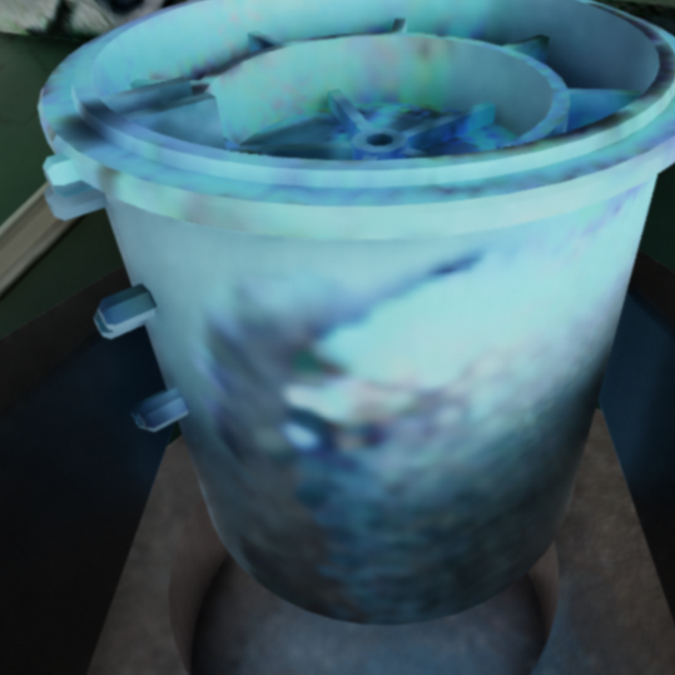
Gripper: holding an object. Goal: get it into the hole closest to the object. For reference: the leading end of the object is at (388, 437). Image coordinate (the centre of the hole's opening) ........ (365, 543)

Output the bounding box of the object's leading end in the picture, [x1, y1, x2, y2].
[203, 318, 575, 627]
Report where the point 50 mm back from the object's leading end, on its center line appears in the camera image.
(377, 91)
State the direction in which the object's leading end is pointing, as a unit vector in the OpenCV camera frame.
[0.02, 0.80, 0.60]
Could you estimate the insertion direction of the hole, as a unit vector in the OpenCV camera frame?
[0.01, 0.87, 0.50]
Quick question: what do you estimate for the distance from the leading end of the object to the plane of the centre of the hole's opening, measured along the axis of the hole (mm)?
16.9 mm
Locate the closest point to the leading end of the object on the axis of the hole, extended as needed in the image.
(360, 461)
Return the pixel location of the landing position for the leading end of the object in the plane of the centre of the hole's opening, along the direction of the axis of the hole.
(390, 518)
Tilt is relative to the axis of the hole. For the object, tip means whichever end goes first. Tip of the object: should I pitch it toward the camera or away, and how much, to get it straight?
Toward, 7°
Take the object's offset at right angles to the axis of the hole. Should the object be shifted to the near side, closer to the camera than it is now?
Yes
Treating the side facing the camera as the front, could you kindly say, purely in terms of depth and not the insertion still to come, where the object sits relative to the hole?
Behind it
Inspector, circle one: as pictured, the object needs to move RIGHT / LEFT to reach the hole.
Left
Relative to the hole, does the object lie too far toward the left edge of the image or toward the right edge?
It lies too far toward the right edge.
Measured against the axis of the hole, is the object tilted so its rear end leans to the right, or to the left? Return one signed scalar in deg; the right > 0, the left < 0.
0
